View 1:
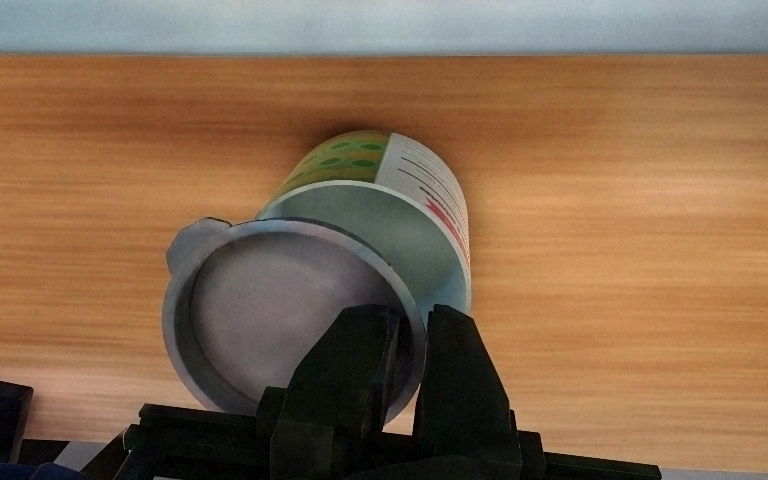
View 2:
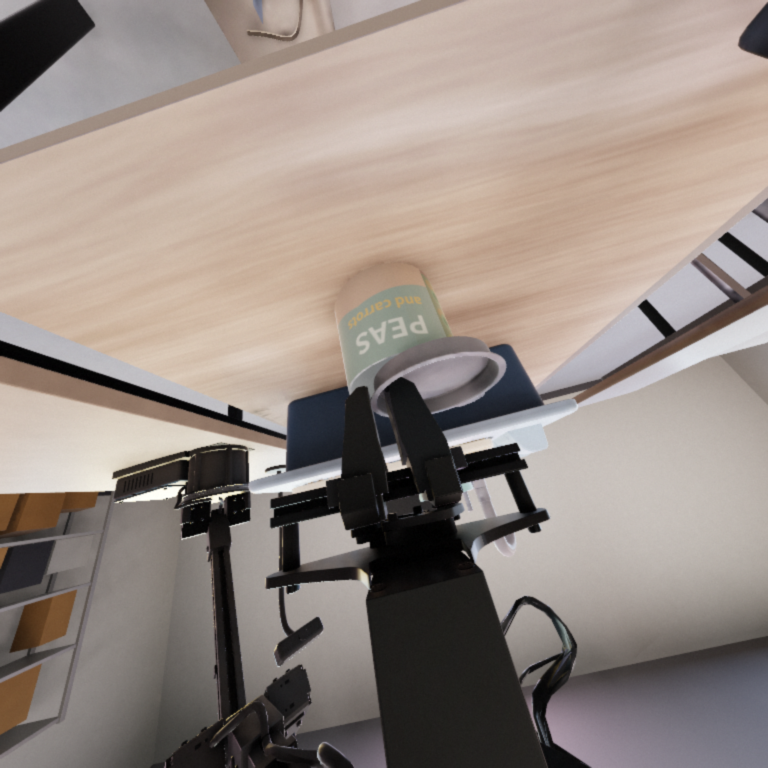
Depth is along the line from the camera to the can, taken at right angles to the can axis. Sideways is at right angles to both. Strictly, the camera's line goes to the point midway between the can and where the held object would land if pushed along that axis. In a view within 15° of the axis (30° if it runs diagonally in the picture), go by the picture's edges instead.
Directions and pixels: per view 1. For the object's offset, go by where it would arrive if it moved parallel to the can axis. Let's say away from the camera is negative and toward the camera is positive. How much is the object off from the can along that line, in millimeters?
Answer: -10.6 mm
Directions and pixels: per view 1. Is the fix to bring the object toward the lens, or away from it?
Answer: Toward the lens, 10.6 mm.
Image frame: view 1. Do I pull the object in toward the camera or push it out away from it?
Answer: Pull it in toward the camera, 10.6 mm.
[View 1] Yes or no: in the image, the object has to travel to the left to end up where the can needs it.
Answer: No
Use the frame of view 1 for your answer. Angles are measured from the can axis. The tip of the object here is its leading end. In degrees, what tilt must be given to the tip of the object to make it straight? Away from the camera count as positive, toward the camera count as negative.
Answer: +2.1°
